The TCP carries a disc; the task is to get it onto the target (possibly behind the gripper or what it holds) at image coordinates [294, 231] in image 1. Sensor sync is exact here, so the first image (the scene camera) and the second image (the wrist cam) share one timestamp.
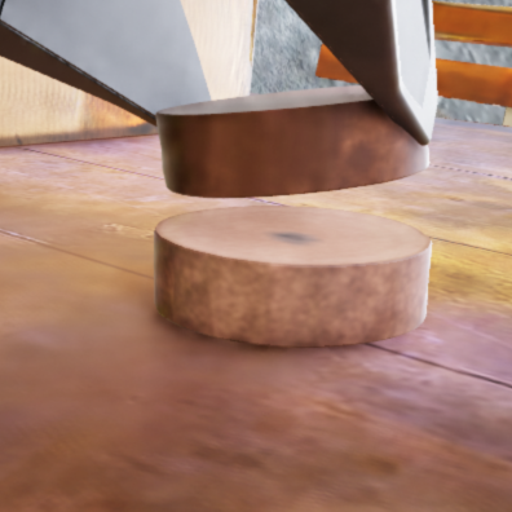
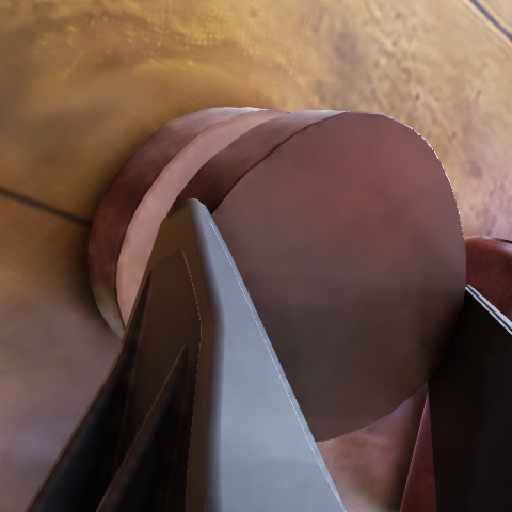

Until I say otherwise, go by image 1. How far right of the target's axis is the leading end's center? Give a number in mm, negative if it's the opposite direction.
1

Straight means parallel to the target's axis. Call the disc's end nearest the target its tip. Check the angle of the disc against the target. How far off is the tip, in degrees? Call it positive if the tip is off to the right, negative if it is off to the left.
+9°

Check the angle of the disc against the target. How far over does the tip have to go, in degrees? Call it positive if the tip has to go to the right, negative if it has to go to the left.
-9°

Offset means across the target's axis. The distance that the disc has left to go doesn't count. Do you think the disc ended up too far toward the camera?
No

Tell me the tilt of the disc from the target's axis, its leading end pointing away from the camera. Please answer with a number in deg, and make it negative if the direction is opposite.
-1
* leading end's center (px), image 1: (299, 173)
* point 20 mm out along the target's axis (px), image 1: (299, 152)
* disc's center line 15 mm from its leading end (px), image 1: (294, 112)
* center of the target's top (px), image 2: (257, 253)
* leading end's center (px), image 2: (294, 264)
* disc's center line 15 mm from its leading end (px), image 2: (328, 283)
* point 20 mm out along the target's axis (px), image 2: (308, 273)
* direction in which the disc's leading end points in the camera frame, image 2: [-0.46, -0.22, 0.86]
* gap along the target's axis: 15 mm
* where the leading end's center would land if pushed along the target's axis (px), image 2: (258, 250)
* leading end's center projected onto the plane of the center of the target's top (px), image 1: (296, 230)
